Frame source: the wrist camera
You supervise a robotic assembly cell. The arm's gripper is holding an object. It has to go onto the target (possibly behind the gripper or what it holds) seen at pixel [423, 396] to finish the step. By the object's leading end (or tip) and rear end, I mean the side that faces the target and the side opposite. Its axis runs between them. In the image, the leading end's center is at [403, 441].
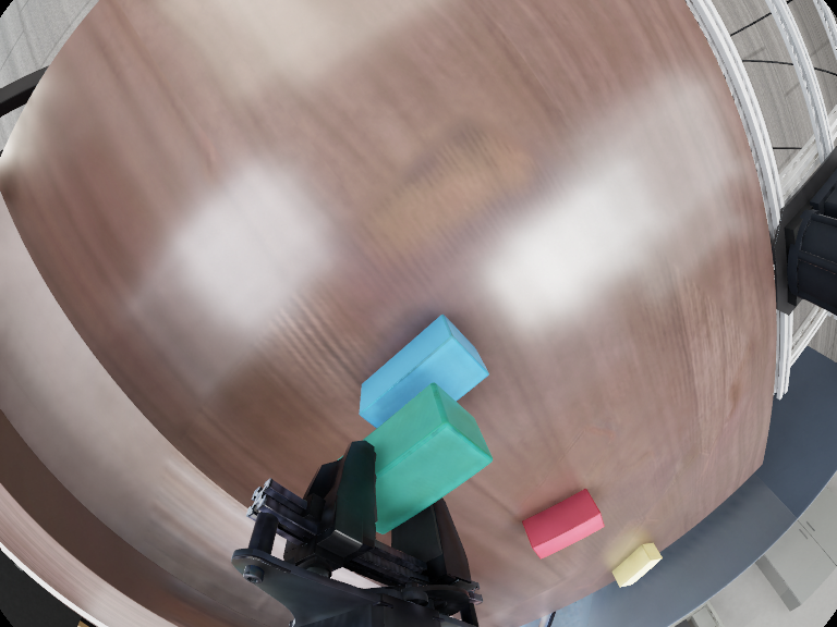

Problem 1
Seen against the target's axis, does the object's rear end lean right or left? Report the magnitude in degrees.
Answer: Right, 2°
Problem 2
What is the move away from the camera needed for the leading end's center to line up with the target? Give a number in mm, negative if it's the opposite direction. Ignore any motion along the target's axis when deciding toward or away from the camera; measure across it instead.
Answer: -10.4
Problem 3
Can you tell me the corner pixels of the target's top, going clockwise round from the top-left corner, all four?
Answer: [357, 414], [452, 334], [491, 374], [398, 446]
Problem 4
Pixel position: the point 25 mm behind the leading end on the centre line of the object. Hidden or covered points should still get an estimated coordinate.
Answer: [409, 481]
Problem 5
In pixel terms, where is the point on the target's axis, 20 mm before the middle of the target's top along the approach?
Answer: [428, 421]
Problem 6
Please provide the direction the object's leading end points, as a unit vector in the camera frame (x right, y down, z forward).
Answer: [-0.13, -0.33, 0.94]
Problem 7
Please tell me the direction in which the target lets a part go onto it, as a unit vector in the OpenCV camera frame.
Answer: [-0.09, -0.34, 0.93]
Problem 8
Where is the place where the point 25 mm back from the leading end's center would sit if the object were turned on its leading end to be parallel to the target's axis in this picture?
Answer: [407, 482]
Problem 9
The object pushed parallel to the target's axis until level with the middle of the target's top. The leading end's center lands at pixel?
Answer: [401, 416]
